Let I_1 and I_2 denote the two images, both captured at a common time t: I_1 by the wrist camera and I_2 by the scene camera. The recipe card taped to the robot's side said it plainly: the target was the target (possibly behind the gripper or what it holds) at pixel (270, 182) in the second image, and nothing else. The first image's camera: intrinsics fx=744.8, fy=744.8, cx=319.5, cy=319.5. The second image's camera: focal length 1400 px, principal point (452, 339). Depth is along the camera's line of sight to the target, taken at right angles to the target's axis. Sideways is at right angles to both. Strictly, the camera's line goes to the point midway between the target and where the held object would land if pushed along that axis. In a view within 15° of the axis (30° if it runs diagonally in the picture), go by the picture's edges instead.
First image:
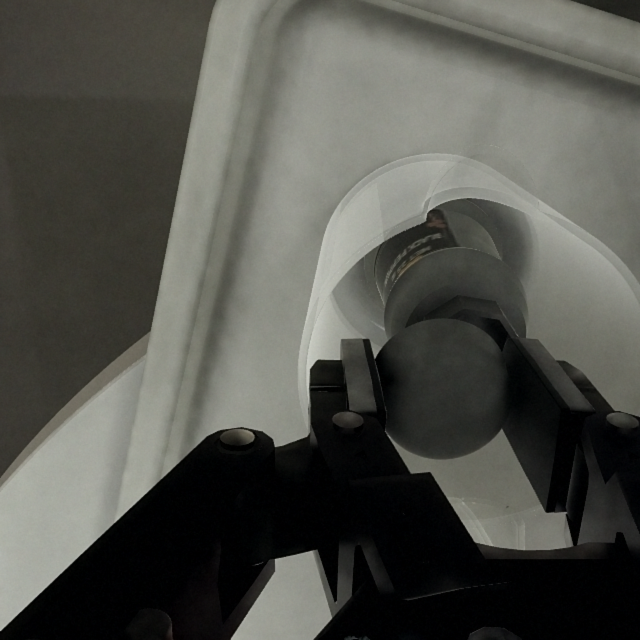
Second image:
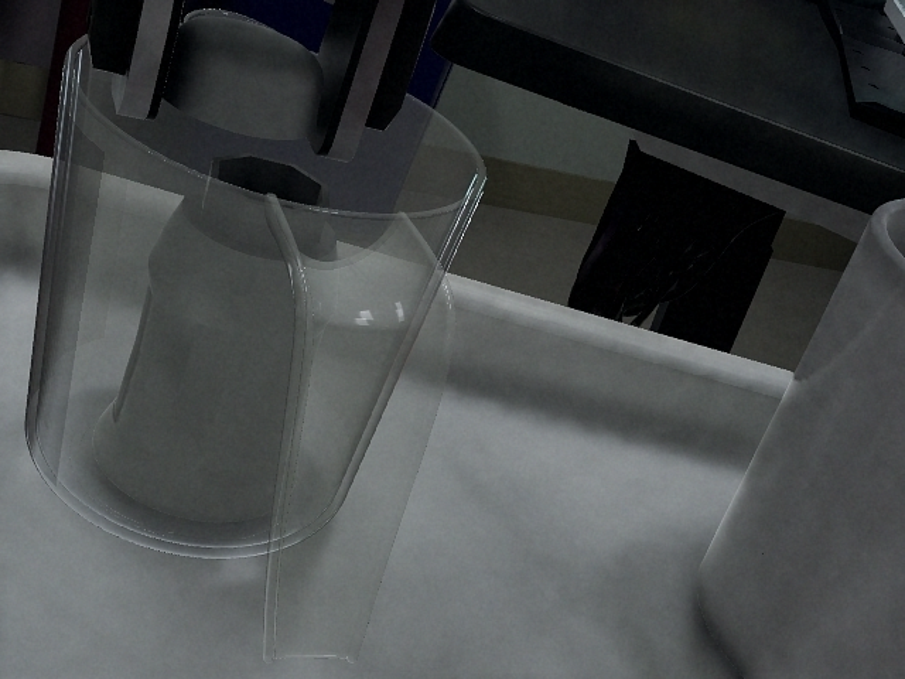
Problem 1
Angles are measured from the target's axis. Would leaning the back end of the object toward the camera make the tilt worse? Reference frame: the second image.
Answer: No
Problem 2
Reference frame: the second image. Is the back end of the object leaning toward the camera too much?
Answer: No
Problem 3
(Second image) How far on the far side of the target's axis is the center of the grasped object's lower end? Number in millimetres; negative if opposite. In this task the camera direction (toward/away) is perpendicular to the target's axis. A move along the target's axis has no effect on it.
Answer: -2
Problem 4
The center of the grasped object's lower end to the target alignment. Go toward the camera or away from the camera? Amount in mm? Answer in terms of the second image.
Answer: away, 2 mm
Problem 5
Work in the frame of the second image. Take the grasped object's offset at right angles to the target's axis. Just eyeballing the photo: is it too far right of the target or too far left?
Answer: It's too far left.
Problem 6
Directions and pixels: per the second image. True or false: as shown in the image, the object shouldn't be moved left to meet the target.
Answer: True
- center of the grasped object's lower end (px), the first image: (437, 382)
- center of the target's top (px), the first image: (470, 355)
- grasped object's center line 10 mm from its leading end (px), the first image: (445, 404)
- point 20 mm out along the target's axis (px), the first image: (487, 397)
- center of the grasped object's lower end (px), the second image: (236, 103)
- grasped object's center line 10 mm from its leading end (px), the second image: (250, 53)
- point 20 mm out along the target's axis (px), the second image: (296, 87)
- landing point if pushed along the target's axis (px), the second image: (219, 172)
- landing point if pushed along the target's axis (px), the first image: (429, 352)
